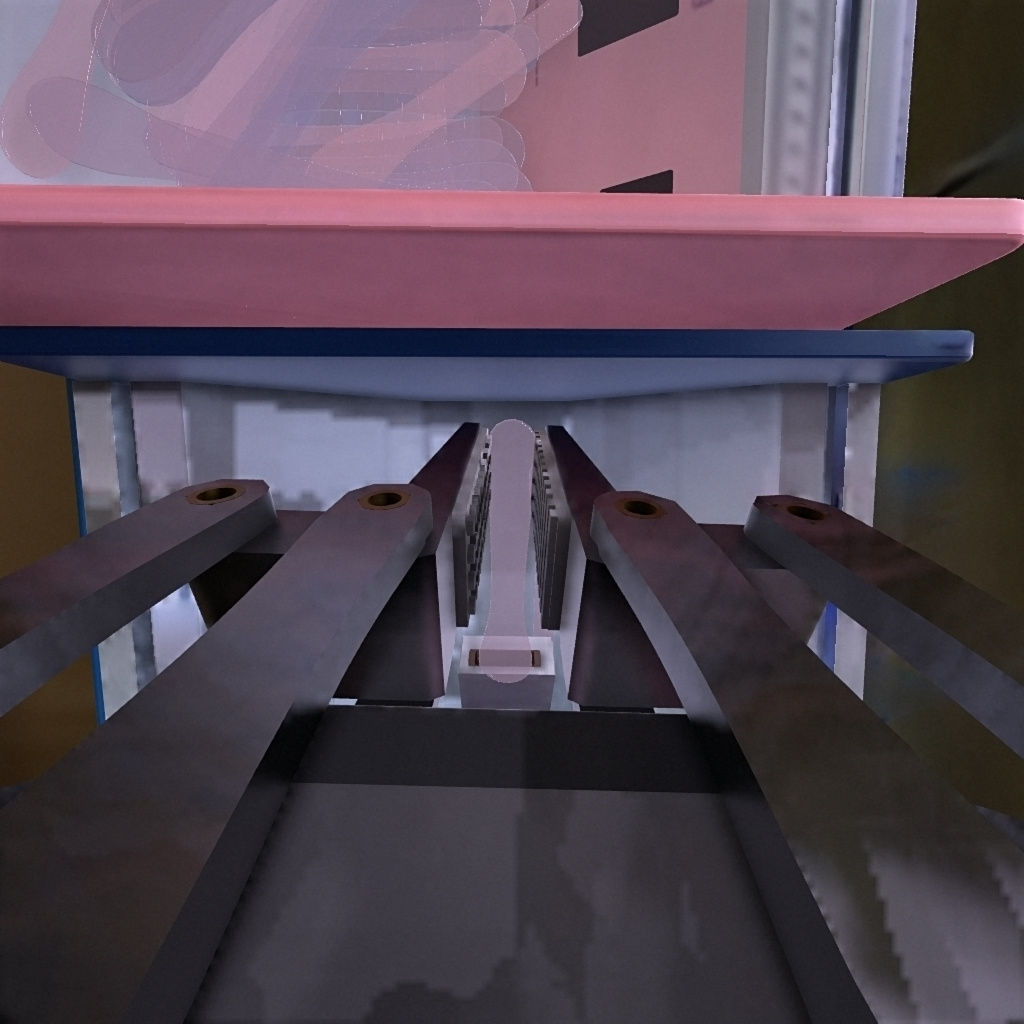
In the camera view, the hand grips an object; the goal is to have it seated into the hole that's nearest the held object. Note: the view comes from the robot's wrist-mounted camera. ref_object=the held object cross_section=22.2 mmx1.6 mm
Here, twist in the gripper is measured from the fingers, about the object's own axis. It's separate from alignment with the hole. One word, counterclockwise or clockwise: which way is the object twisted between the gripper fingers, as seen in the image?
clockwise

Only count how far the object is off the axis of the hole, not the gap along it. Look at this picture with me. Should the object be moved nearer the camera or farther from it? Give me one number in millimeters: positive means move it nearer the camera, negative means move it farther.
-12.4 mm

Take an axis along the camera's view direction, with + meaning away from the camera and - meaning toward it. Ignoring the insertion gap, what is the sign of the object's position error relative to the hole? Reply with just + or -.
-

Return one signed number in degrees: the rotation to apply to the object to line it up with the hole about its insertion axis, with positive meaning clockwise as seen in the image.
-6
